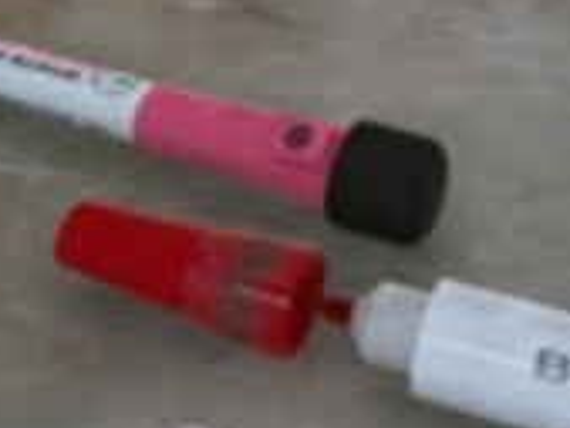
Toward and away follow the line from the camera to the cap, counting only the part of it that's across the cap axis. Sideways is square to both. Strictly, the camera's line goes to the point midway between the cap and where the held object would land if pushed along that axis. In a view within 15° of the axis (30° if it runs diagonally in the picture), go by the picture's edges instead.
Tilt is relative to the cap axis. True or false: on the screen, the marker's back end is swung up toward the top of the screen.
True

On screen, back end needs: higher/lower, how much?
Lower, 2°
